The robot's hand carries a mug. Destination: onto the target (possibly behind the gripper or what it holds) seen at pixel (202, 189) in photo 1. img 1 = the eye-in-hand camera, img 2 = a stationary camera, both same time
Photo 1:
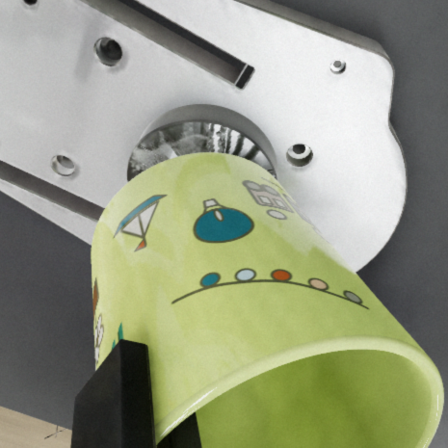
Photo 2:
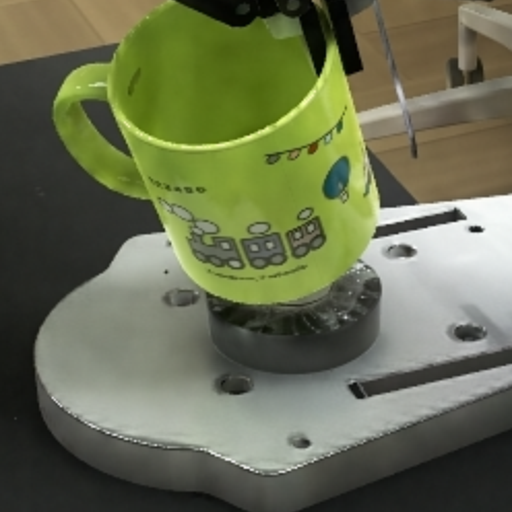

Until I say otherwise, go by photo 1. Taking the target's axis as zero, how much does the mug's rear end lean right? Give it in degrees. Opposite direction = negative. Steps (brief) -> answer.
Leading end at [197, 242]
50 mm back along its center line: [233, 332]
If it were straight, that would be at [173, 348]
The difference has a component of 54.7 px right
At about 3.1 px/mm, that's 54.7 / 3.1 = 17.6 mm
Its rear end leans asin(17.6 / 50) = 21° that way, so its leading end points left
=> +21

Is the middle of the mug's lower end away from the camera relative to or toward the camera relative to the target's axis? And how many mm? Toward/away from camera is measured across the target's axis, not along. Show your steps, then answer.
Photo 1: leading end at [197, 242], target at [202, 189]
Photo 2: leading end at [276, 221], target at [293, 286]
Let g be the gap along the axis, d the offset away from photo 1's camera, and s the offset to the right in photo 1
s ≈ 3.3 mm
In photo 1 it looks 21.8 mm out along the axis: 0.6 g + 0.8 d - 0.01 s = 21.8
In photo 2 it looks 26.4 mm out along the axis: 0.85 g + 0.43 d - 0.3 s = 26.4
Solving: g = 29.7 mm, d = 5.0 mm
=> Away, 5.0 mm

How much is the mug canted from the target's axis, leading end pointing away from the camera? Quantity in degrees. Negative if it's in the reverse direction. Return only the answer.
+11
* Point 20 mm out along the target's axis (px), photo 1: [195, 217]
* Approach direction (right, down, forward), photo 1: [0.08, -0.55, 0.83]
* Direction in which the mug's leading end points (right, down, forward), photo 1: [-0.31, -0.44, 0.84]
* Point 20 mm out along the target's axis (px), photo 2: [291, 244]
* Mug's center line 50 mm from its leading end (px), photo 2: [247, 141]
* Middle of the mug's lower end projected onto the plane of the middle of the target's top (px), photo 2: [279, 284]
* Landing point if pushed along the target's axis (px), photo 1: [206, 199]

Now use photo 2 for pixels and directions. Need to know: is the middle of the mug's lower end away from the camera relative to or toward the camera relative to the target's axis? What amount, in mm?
Away, 2.3 mm

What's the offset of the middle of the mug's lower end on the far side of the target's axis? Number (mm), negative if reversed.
+2.3

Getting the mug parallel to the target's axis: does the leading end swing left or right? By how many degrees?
Left, 11°

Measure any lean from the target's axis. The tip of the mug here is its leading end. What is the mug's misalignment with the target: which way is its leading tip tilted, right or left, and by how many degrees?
Right, 11 degrees
